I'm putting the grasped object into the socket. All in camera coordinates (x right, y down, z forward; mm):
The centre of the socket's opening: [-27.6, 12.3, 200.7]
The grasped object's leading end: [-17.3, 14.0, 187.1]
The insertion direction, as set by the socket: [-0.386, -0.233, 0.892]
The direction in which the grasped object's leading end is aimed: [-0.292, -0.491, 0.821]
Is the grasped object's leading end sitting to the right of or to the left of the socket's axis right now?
Right
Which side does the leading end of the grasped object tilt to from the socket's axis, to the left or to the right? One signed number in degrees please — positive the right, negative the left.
+5
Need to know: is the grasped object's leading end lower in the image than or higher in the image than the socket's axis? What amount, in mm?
Higher, 1.8 mm
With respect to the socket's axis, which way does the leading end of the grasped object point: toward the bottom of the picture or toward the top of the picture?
Up
